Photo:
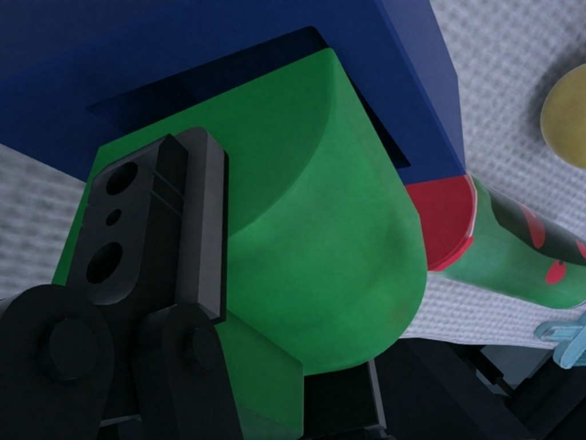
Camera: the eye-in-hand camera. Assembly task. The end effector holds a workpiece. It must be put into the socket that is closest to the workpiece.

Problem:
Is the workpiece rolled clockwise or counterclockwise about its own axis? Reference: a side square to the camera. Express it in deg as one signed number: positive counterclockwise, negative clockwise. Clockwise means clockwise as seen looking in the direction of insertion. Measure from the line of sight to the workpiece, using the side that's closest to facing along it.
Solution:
31.9

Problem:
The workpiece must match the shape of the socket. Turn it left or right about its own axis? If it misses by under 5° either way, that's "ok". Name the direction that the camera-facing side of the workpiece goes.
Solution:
ok

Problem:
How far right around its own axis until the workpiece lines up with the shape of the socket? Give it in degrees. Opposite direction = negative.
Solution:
-1.0

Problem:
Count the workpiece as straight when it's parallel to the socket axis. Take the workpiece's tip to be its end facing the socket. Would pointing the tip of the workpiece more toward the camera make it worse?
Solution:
No
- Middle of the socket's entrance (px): (261, 139)
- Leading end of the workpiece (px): (271, 185)
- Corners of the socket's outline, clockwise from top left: (82, 107), (313, 24), (412, 166), (234, 199)
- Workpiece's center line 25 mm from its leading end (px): (266, 268)
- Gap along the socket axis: 0.0130 m
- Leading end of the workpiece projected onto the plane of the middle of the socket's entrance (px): (274, 142)
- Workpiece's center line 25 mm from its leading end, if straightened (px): (265, 278)
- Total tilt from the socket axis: 16.1°
